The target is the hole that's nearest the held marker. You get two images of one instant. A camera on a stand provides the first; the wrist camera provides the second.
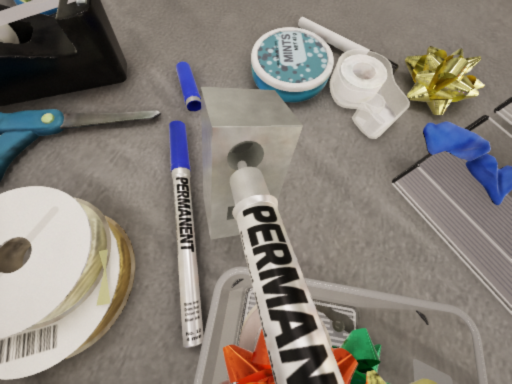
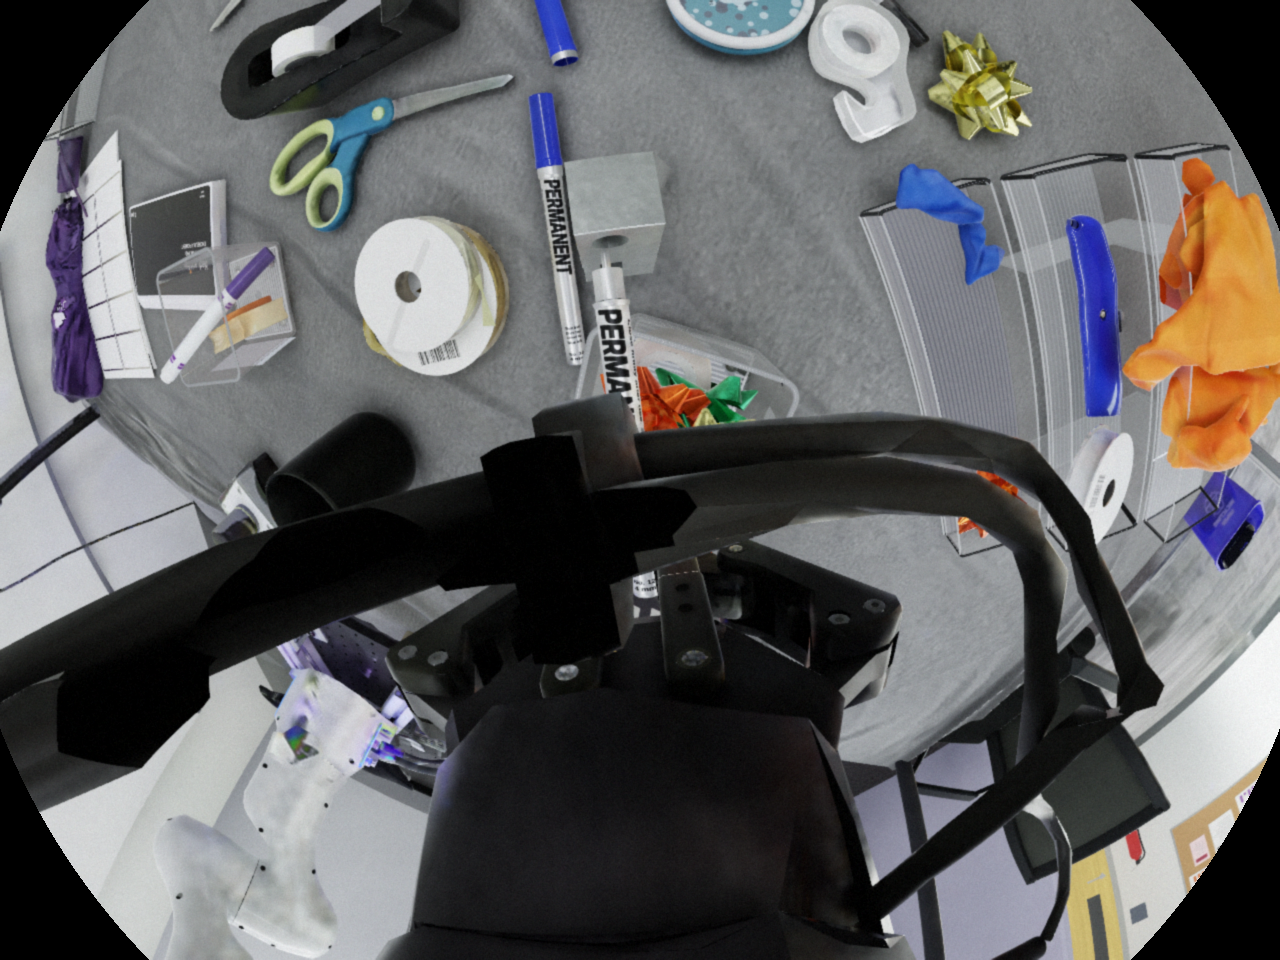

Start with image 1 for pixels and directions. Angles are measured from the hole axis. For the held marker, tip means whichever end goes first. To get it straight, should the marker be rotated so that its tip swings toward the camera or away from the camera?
Away from the camera

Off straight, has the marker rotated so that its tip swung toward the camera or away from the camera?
Toward the camera

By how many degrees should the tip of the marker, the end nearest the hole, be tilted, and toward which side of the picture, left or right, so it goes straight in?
2° to the left

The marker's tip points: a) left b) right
b

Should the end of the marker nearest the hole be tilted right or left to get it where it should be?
left

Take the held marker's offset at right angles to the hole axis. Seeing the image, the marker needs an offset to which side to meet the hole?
The right

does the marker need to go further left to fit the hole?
no

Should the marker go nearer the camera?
No

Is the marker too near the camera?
Yes

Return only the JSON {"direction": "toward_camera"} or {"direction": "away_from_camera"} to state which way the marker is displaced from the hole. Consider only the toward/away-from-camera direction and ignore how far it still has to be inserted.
{"direction": "toward_camera"}
